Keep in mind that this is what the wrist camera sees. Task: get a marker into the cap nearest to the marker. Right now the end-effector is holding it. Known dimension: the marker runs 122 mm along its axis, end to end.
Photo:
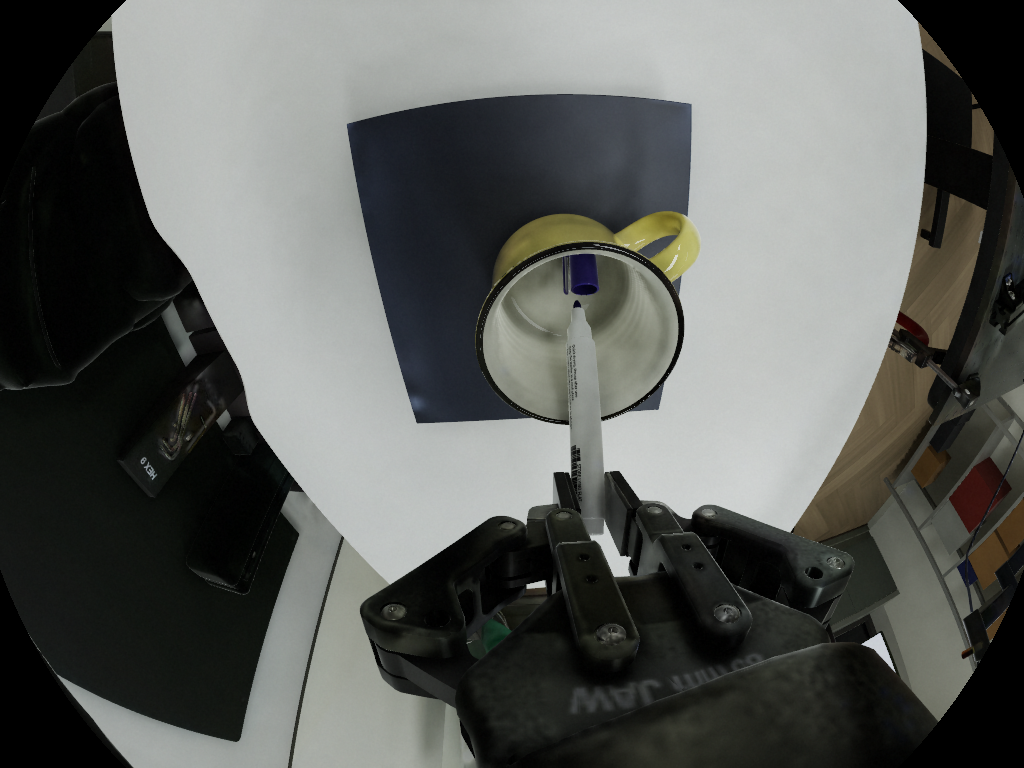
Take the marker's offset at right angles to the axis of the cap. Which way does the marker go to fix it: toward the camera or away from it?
Toward the camera, 3.0 mm.

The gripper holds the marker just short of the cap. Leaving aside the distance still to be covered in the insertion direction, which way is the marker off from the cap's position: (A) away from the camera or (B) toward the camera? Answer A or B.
A

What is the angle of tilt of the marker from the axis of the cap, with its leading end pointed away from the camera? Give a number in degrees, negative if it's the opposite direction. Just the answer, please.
15

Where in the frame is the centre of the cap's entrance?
(585, 289)

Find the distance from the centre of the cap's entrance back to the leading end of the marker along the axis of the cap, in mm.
4.9 mm

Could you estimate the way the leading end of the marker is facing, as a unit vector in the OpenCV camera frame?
[0.03, -0.90, 0.44]

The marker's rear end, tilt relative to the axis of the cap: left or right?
right

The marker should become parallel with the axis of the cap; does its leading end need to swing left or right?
right

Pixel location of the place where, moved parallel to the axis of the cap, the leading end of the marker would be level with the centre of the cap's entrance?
(576, 292)

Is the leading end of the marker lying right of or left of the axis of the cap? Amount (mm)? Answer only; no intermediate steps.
left, 5.0 mm

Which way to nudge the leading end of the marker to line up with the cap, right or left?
right

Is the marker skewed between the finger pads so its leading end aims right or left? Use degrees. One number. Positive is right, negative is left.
1

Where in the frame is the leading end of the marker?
(576, 300)

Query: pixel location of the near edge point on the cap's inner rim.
(584, 284)

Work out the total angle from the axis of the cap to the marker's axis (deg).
15°
